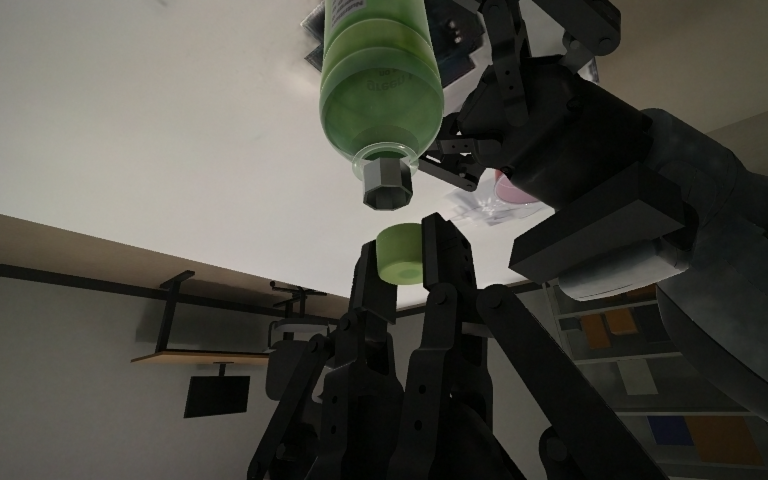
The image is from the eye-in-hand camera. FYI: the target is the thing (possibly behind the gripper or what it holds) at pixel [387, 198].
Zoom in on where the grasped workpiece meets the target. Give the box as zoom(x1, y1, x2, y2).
zoom(310, 140, 470, 300)
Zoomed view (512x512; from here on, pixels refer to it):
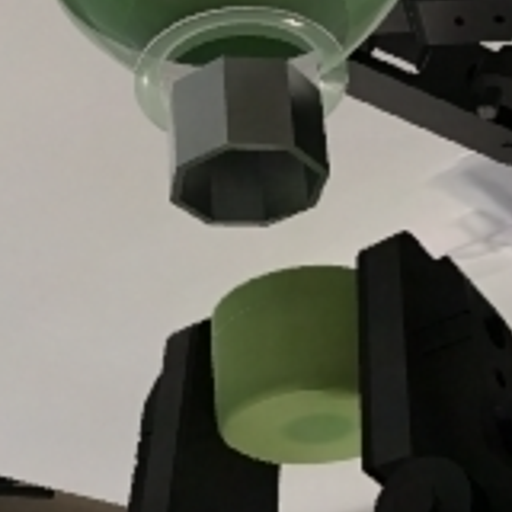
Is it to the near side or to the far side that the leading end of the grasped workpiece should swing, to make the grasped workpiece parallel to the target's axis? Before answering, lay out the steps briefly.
If it were straight, the grasped workpiece would be seen about 65° from end-on
It's seen about 60° from end-on
Its rear end leans 65 - 60 = 5° to the near side, so its leading end points to the far side
Answer: Near side
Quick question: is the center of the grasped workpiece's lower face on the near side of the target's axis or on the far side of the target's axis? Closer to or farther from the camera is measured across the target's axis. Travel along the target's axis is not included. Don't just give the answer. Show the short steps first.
Leading end at [308, 318], target at [248, 187]
Gap along the axis ≈ 16.3 mm
Pushed straight on, it lands at [299, 223]
Its miss has a component of 39.9 px to the far side
Scale that way ≈ 3.43 px/mm
Offset = 39.9 / 3.43 = 11.6 mm
Answer: Far side
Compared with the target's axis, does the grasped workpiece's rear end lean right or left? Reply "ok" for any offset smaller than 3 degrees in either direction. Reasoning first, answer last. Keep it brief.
Leading end at [308, 318]
10 mm back along its center line: [314, 378]
If it were straight, that would be at [314, 380]
The difference has a component of 0.2 px left
At about 6.93 px/mm, that's 0.2 / 6.93 = 0.0 mm
Its rear end leans asin(0.0 / 10) = 0° that way
Answer: ok
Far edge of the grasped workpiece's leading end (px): [310, 363]
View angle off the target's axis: 58 degrees
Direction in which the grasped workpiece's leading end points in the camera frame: [-0.04, -0.86, 0.50]
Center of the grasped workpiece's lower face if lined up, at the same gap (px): [255, 287]
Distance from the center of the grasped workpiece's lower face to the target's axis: 13.7 mm
